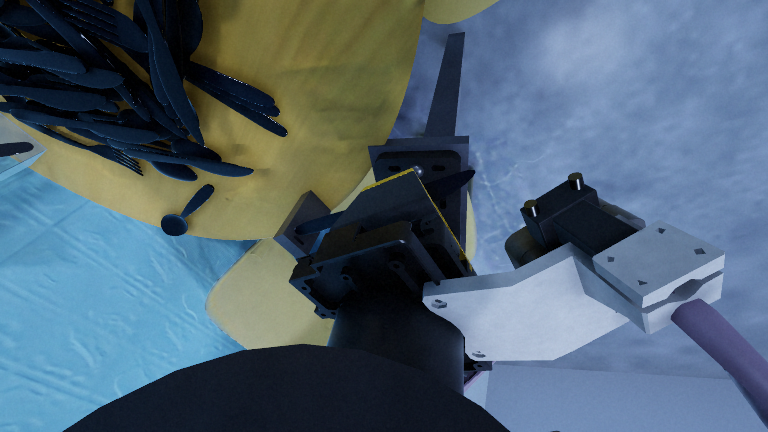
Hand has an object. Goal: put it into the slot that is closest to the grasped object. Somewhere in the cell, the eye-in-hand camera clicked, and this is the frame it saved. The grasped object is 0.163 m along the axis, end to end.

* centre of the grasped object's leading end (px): (296, 232)
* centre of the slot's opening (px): (298, 240)
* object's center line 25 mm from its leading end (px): (316, 226)
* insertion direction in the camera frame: [-0.79, 0.29, 0.54]
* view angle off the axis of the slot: 41°
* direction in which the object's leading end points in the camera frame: [-0.84, 0.23, 0.50]
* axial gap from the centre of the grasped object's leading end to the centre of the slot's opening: 0 mm
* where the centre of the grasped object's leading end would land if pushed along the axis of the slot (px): (296, 232)
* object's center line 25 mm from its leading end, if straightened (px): (315, 224)

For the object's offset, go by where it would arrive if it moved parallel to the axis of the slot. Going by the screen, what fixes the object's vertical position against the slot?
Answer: Bring it lower

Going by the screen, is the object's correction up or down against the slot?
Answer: The correction is down on the screen.

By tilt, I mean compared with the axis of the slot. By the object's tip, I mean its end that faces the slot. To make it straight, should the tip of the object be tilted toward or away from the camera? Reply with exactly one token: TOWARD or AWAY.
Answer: AWAY

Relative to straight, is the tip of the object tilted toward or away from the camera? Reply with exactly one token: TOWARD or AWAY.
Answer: TOWARD

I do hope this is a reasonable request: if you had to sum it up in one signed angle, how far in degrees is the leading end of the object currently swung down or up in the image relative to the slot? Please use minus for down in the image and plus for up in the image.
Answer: +4°
